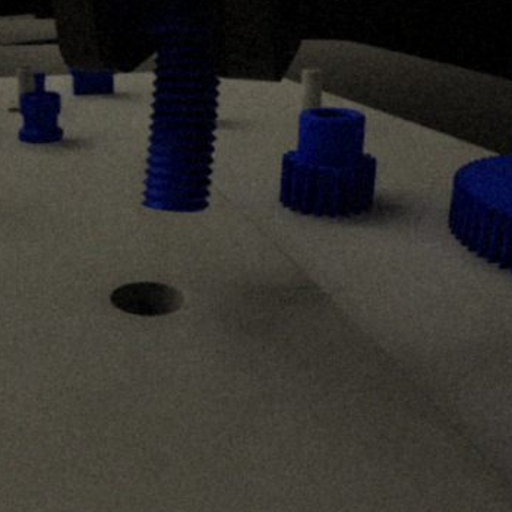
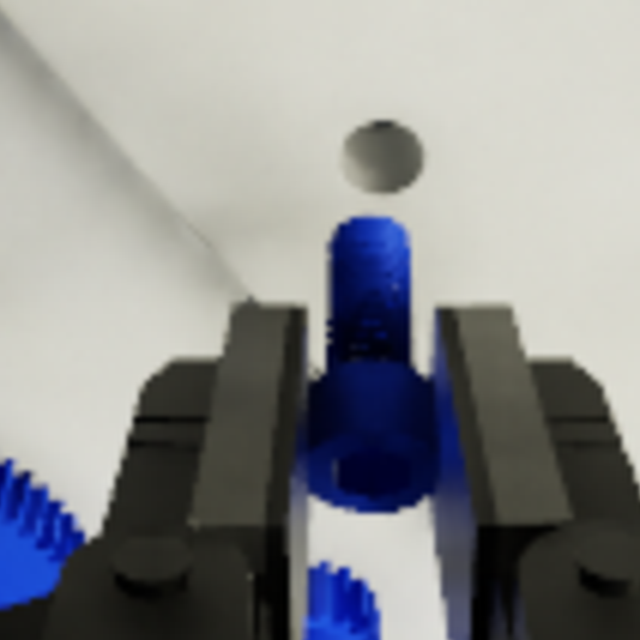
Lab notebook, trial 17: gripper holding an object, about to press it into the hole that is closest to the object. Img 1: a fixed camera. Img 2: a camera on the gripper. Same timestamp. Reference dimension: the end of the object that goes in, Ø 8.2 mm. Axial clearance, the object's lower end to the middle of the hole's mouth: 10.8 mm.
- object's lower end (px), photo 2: [369, 242]
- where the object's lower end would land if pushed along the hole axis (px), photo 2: [367, 184]
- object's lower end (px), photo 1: [174, 206]
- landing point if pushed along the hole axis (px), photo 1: [169, 289]
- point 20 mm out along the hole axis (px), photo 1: [155, 134]
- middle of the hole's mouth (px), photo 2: [381, 159]
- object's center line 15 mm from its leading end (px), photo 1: [186, 78]
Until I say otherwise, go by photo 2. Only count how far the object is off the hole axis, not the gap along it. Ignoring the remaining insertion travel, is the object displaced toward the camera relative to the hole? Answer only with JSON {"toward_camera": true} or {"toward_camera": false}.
{"toward_camera": false}
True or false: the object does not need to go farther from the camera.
True
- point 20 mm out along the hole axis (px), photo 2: [387, 270]
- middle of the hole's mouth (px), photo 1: [148, 297]
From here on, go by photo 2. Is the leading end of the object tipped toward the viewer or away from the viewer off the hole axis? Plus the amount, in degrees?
11° toward
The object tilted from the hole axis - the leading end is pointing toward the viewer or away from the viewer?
toward
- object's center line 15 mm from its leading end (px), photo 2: [370, 357]
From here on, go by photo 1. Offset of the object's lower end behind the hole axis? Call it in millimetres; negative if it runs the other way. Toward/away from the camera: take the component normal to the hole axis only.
+2.5
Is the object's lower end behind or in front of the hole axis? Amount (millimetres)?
2.5 mm behind
